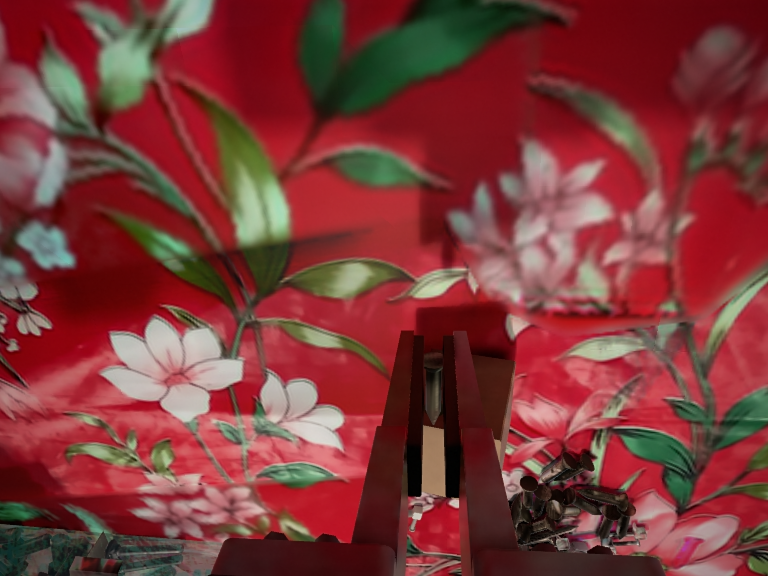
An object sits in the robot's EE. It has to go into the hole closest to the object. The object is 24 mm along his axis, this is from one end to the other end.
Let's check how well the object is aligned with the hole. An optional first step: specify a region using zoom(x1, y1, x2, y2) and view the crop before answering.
zoom(340, 330, 540, 530)
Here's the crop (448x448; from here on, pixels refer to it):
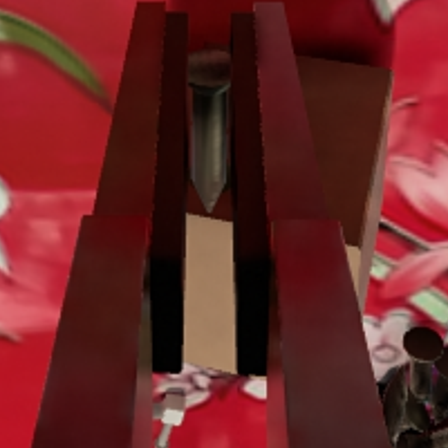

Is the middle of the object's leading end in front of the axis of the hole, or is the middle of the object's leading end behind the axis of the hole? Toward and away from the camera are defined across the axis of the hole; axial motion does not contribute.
In front

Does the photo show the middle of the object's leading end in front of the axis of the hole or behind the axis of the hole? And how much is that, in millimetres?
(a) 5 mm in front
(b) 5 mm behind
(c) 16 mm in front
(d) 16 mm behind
c

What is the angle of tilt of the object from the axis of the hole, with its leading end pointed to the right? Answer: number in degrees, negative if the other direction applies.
0
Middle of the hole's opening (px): x=212, y=176
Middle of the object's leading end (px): x=209, y=211
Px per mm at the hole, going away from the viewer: 4.5
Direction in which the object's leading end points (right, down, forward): [0.04, 0.88, 0.47]
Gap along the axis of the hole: 8 mm
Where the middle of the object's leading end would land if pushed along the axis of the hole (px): x=209, y=253
